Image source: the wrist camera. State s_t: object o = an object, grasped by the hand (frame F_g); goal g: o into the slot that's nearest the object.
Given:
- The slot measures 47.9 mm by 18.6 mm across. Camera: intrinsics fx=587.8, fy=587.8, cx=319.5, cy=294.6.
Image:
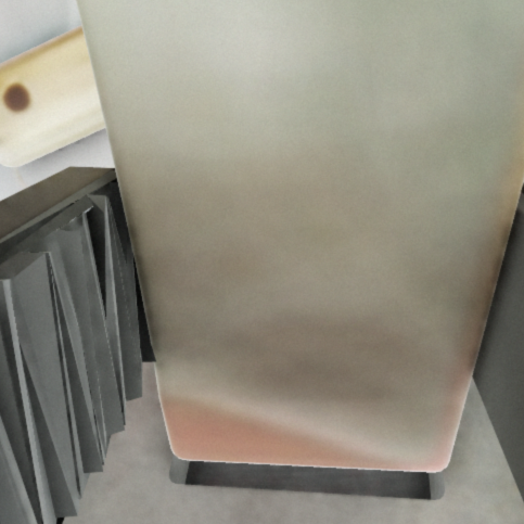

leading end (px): (309, 428)
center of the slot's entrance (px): (308, 444)
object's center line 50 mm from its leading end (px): (314, 178)
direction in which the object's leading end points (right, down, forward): [-0.02, 0.78, 0.63]
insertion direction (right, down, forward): [-0.02, 0.73, 0.69]
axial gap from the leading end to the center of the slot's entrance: 2.6 mm
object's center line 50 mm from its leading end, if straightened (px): (314, 194)
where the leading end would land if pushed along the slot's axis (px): (309, 436)
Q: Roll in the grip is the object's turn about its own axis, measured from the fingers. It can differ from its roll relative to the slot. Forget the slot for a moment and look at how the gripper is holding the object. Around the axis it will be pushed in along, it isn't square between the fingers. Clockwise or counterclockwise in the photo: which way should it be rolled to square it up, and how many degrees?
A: counterclockwise, 2 degrees
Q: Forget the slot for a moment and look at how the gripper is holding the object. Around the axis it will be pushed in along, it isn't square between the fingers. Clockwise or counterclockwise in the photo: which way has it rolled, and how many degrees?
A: clockwise, 2 degrees
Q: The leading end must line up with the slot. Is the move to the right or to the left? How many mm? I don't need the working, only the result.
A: left, 0.3 mm
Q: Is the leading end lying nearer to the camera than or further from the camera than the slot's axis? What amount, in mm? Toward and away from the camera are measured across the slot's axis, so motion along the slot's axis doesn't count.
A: further, 1.6 mm
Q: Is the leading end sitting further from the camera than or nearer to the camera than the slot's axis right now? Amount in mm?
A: further, 1.6 mm
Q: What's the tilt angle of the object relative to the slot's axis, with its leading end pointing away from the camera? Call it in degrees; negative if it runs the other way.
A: -4
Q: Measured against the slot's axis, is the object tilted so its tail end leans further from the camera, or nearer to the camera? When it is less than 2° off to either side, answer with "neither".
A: further
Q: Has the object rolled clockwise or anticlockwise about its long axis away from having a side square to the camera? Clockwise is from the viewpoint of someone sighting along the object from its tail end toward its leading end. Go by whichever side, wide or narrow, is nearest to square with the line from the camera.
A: clockwise
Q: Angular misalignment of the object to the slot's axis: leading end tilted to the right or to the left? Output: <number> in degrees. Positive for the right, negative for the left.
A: 0
